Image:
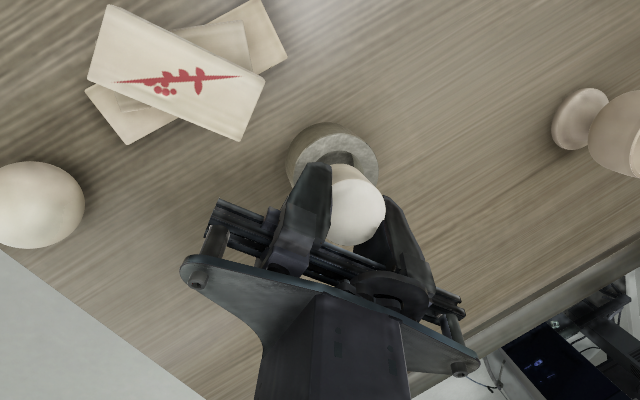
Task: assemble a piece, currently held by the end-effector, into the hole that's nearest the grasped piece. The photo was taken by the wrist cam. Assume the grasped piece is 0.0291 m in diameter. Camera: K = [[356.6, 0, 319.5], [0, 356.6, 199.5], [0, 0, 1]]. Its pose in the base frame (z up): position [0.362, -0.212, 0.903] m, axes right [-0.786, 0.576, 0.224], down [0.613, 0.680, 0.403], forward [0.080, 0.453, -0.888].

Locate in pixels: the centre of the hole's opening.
(336, 177)
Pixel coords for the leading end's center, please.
(338, 192)
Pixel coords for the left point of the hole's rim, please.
(309, 180)
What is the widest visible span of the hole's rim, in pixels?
57
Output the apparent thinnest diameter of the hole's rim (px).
51
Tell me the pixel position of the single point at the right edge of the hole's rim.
(363, 175)
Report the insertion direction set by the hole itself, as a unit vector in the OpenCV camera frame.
[-0.22, -0.40, 0.89]
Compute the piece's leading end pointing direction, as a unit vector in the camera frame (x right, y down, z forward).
[-0.13, -0.30, 0.94]
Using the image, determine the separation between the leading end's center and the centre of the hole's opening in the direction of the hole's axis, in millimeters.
20.3
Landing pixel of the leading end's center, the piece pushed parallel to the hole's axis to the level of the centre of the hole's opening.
(328, 178)
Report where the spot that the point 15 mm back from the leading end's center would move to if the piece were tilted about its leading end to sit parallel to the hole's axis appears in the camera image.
(347, 205)
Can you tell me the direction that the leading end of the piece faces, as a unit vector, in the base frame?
[-0.01, 0.15, -0.99]
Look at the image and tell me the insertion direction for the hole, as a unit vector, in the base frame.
[0.00, 0.00, -1.00]
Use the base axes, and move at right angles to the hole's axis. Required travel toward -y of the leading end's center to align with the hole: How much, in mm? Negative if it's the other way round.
-3.0
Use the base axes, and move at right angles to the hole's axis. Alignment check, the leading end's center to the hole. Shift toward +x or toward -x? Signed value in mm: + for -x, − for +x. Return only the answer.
3.8
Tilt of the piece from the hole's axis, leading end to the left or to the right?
Right
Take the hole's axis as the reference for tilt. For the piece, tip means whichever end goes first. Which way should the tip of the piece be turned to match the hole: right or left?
Left
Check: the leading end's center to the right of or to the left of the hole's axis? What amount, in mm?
4.8 mm left
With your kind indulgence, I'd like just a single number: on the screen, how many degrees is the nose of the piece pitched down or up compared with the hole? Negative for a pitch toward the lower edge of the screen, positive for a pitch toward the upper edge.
-7°
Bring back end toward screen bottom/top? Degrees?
Toward screen bottom, 7°
